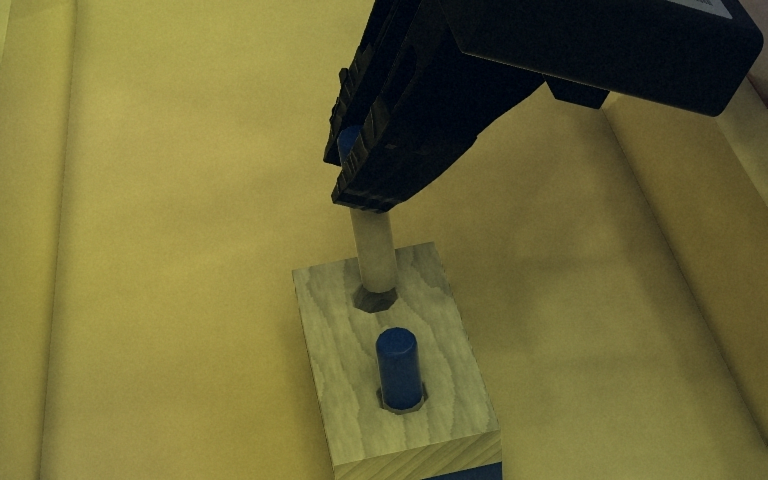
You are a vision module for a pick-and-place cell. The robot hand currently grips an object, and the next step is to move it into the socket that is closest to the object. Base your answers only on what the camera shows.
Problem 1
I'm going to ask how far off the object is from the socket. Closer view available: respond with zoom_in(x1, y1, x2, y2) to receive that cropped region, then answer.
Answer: zoom_in(310, 160, 480, 330)
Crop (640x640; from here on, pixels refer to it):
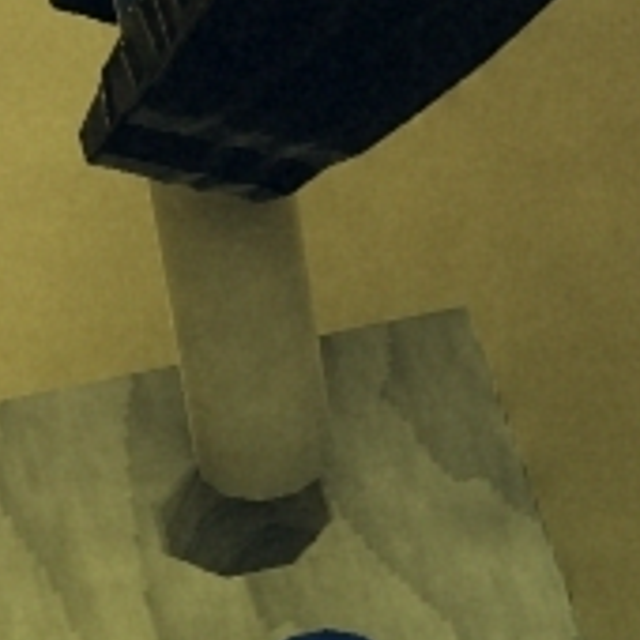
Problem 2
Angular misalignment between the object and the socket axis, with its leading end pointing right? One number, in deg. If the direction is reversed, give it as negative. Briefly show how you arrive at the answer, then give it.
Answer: Leading end at [265, 454]
20 mm back along its center line: [226, 219]
If it were straight, that would be at [234, 216]
The difference has a component of 7.4 px left
At about 16.45 px/mm, that's 7.4 / 16.45 = 0.4 mm
Its back end leans asin(0.4 / 20) = 1° that way, so its leading end points right
So: 1
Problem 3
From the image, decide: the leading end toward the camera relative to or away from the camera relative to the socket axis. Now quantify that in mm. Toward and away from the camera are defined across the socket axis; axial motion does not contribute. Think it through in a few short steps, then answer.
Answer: Leading end at [265, 454], socket at [242, 510]
Gap along the axis ≈ 0.3 mm
Pushed straight in, it lands at [265, 457]
Its miss has a component of 49.9 px away from the camera
Scale that way ≈ 10.9 px/mm
Offset = 49.9 / 10.9 = 4.6 mm
So: 4.6 mm away
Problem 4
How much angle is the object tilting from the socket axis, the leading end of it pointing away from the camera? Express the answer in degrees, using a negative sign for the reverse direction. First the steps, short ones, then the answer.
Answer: If it were straight, the object would be seen about 47° from end-on
It's seen about 46° from end-on
Its back end leans 47 - 46 = 1° toward the camera, so its leading end points away from the camera
So: 1
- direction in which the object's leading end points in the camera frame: [0.11, 0.73, 0.67]
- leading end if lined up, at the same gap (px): [242, 507]
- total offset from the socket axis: 5.0 mm
